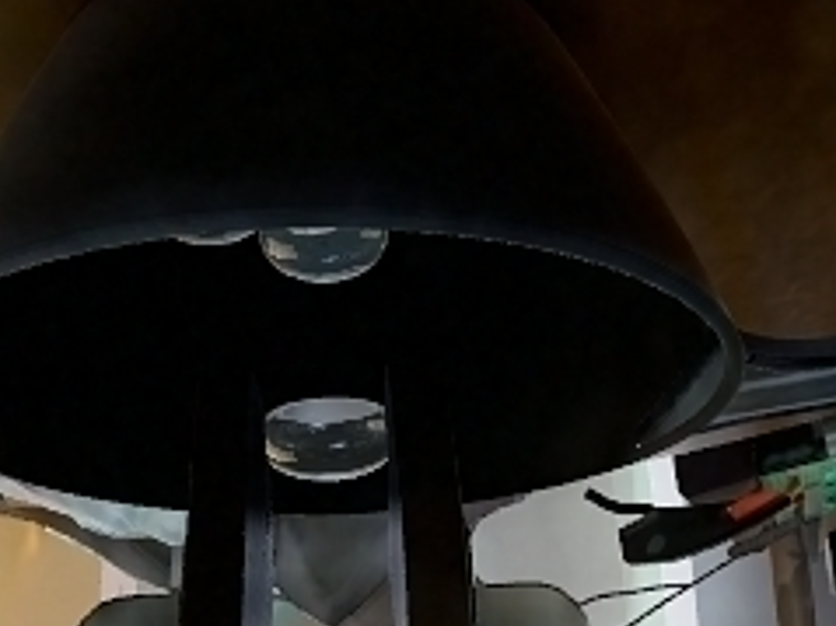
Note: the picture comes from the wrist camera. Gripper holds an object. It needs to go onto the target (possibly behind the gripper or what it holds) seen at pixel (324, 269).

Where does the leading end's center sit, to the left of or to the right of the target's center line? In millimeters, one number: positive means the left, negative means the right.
0.0
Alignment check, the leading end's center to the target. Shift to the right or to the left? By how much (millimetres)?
0.0 mm
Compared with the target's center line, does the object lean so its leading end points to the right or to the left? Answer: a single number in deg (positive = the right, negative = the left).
-1
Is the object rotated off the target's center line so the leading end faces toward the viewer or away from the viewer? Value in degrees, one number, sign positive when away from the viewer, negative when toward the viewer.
-4
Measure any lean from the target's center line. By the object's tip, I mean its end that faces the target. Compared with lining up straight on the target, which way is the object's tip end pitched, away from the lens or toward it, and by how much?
Toward the lens, 4°
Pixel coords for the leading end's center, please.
(327, 411)
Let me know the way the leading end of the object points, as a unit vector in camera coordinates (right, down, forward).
[-0.02, -0.91, 0.42]
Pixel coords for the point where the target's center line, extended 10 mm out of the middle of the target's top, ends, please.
(326, 332)
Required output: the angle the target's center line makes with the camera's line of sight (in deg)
62°
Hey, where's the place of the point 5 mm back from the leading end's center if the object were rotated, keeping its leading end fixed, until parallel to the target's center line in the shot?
(328, 447)
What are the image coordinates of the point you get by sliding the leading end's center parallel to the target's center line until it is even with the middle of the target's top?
(324, 268)
